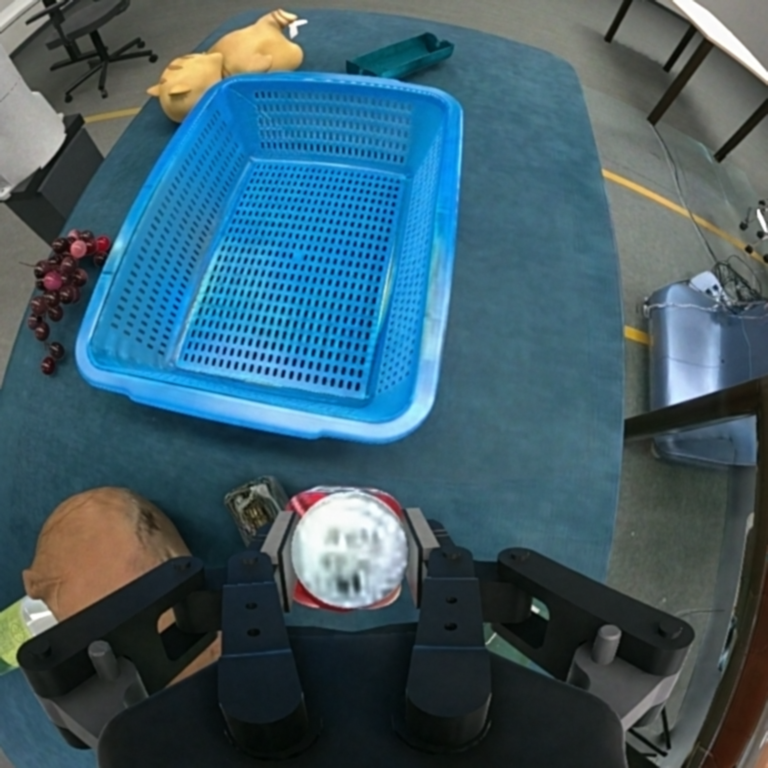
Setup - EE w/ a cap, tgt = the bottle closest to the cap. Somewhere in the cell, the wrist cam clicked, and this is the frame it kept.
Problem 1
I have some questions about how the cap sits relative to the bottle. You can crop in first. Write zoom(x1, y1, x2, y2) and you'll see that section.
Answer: zoom(190, 370, 480, 660)
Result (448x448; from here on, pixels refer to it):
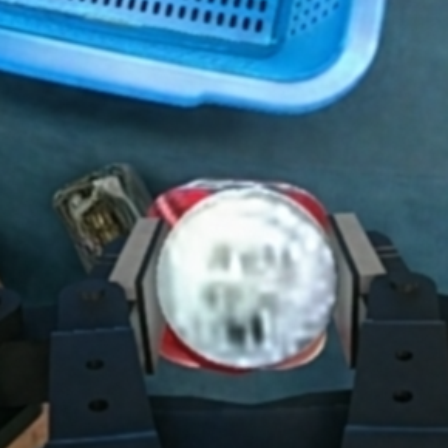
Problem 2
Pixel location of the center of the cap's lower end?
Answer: (248, 270)
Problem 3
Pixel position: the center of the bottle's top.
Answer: (232, 311)
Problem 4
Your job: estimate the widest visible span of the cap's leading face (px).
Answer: 168 px
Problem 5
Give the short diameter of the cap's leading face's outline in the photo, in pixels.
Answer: 159 px
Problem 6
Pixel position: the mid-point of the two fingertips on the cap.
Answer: (247, 262)
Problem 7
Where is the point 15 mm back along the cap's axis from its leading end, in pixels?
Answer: (247, 283)
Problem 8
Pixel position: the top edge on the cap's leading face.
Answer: (248, 187)
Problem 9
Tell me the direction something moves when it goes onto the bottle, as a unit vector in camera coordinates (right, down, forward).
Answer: [-0.07, 0.24, 0.97]
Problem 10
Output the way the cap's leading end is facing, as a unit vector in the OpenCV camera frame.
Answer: [-0.07, 0.22, 0.97]
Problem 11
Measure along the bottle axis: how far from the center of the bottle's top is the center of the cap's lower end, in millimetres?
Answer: Hard to tell from nearly end-on: roughly 2 to 18 mm. A side view would settle it.
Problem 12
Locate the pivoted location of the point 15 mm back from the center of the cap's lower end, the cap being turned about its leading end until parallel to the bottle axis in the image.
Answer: (247, 281)
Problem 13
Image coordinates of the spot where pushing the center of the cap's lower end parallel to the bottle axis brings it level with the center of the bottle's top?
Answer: (248, 266)
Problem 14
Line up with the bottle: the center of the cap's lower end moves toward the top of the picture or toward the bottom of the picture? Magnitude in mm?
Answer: Down, 11.7 mm
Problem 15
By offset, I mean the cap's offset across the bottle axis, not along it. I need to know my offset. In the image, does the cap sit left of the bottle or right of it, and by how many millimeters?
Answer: Right of it, 4.2 mm
